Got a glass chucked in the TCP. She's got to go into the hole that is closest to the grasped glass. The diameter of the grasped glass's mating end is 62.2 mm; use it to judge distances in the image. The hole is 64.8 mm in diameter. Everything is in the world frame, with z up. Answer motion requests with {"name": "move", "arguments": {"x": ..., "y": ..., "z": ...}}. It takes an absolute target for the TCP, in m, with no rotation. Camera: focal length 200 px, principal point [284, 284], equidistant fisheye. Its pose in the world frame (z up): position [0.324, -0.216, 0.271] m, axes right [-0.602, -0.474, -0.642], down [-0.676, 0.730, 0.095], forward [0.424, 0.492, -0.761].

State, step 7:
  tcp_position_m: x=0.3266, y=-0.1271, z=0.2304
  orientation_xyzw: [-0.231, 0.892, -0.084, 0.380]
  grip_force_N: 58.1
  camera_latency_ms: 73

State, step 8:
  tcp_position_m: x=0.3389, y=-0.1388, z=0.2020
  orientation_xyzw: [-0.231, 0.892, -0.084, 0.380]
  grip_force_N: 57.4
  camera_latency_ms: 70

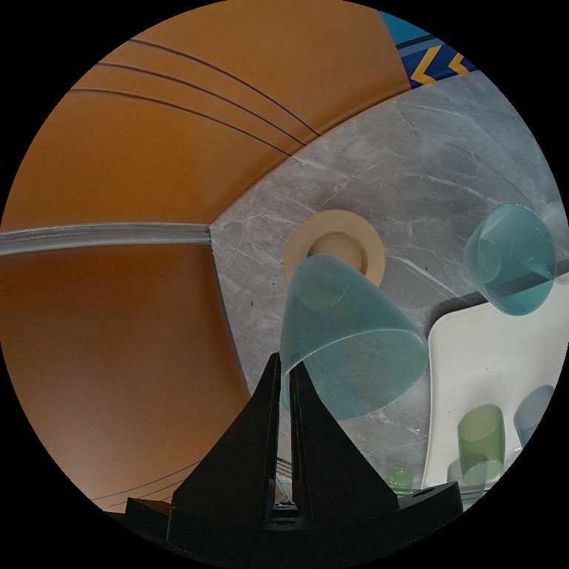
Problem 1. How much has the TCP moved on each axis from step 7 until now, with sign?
x=0.0123, y=-0.0117, z=-0.0284
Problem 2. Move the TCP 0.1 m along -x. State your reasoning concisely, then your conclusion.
Now at x=0.3389, y=-0.1388, z=0.2020
Move by x=-0.1000, y=0.0000, z=0.0000
x: 0.3389 - 0.1000 = 0.2389
y: -0.1388 + 0.0000 = -0.1388
z: 0.2020 + 0.0000 = 0.2020
=> {"name": "move", "arguments": {"x": 0.2389, "y": -0.1388, "z": 0.2020}}
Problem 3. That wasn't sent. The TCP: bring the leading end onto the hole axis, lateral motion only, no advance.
{"name": "move", "arguments": {"x": 0.3361, "y": -0.1608, "z": 0.1908}}
